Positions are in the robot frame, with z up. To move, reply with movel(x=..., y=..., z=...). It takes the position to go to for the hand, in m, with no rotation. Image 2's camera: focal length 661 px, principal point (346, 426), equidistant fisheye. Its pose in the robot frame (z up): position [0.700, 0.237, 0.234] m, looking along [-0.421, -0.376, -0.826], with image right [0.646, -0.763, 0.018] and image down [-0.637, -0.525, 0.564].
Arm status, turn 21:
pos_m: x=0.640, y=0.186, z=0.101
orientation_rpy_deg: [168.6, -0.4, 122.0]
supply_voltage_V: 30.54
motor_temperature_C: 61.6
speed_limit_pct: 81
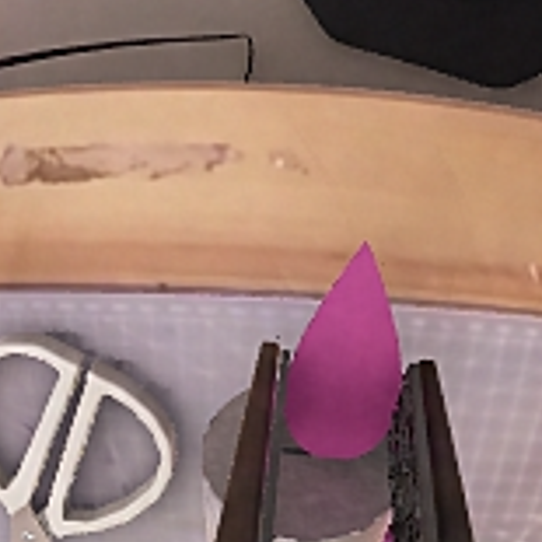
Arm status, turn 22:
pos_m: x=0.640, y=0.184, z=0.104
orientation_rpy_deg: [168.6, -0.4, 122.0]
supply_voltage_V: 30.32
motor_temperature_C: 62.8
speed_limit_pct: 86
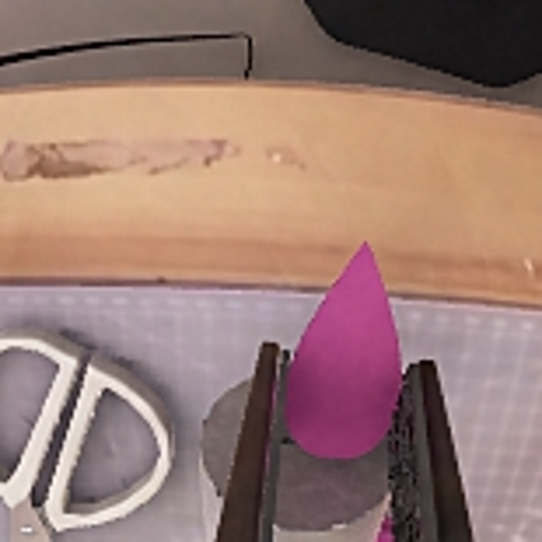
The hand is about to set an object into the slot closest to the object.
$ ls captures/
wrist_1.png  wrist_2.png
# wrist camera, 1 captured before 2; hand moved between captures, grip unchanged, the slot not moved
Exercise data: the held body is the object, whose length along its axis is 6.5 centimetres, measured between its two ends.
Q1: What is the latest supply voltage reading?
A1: 30.32 V
